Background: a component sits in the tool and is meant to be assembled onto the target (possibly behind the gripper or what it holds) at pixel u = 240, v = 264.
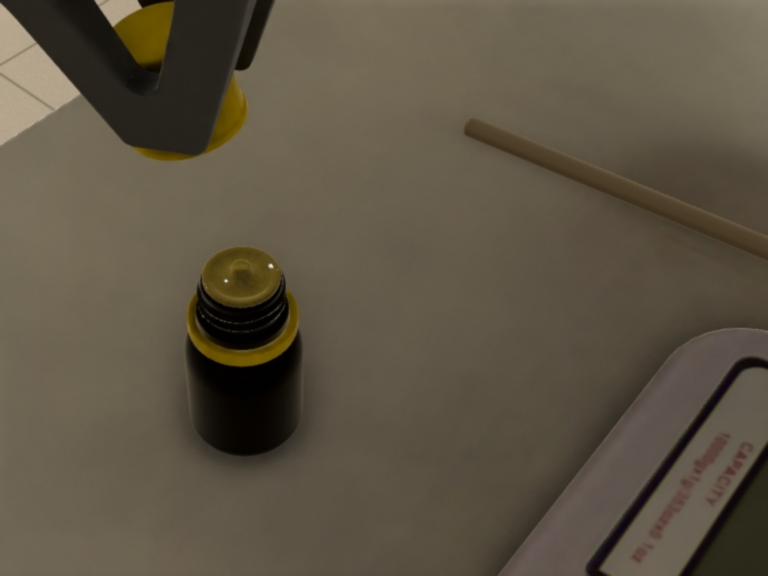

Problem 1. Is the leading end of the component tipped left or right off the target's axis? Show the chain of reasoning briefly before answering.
Leading end at (188, 121)
10 mm back along its center line: (172, 75)
If it were straight, that would be at (185, 77)
The difference has a component of 13.1 px left
At about 5.92 px/mm, that's 13.1 / 5.92 = 2.2 mm
Its top leans asin(2.2 / 10) = 13° that way, so its leading end points right
=> Right
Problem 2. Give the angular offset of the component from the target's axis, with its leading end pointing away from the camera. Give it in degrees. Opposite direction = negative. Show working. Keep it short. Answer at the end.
If it were straight, the component would be seen about 48° from end-on
It's seen about 55° from end-on
Its top leans 55 - 48 = 7° farther from the camera, so its leading end points closer to the camera
=> -7
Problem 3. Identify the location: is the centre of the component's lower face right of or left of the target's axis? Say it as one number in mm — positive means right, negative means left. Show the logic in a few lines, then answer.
Leading end at (188, 121), target at (240, 264)
Gap along the axis ≈ 37.0 mm
Pushed straight on, it lands at (198, 261)
Its miss has a component of 41.8 px left
Scale that way ≈ 5.12 px/mm
Offset = 41.8 / 5.12 = 8.2 mm
=> -8.2
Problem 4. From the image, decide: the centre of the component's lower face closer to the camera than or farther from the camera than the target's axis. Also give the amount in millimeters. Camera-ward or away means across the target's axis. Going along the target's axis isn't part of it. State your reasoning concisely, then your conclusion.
Leading end at (188, 121), target at (240, 264)
Gap along the axis ≈ 37.0 mm
Pushed straight on, it lands at (198, 261)
Its miss has a component of 5.4 px farther from the camera
Scale that way ≈ 3.78 px/mm
Offset = 5.4 / 3.78 = 1.4 mm
=> Farther, 1.4 mm
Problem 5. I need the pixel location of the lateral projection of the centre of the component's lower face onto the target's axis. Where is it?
(235, 124)
